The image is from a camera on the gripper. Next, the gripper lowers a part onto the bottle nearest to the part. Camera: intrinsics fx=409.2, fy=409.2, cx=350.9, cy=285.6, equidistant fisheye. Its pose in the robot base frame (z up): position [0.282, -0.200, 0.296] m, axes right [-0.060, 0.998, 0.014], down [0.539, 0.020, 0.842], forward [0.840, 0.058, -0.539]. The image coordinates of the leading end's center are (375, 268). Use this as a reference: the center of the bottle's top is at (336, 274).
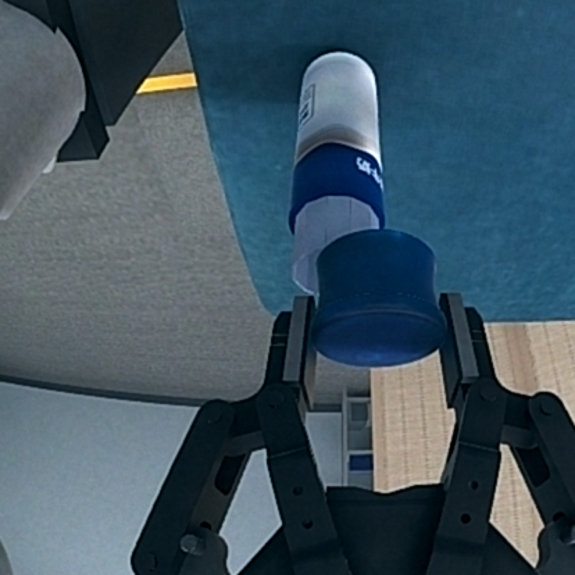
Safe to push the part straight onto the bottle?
No. Move the part 16.2 mm left and 16.5 mm away from the camera. Then push it straight on.
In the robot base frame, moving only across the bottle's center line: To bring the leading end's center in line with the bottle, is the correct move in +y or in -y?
-y
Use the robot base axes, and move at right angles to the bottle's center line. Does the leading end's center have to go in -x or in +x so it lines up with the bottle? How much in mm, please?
+x, 17.8 mm
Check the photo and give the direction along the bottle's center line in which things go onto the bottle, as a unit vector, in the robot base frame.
[0.00, 0.00, -1.00]
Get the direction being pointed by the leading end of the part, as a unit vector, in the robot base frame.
[0.01, 0.01, -1.00]
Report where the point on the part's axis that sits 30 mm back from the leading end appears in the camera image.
(378, 337)
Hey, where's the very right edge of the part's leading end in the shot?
(435, 267)
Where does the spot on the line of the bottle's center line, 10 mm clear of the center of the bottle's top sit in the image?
(336, 294)
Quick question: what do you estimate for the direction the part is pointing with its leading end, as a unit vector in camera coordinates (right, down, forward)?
[0.00, -0.84, 0.55]
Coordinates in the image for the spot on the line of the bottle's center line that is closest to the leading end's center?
(336, 291)
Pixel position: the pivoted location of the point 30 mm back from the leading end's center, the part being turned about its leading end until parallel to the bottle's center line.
(379, 338)
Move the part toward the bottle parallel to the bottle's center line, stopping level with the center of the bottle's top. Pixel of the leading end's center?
(374, 250)
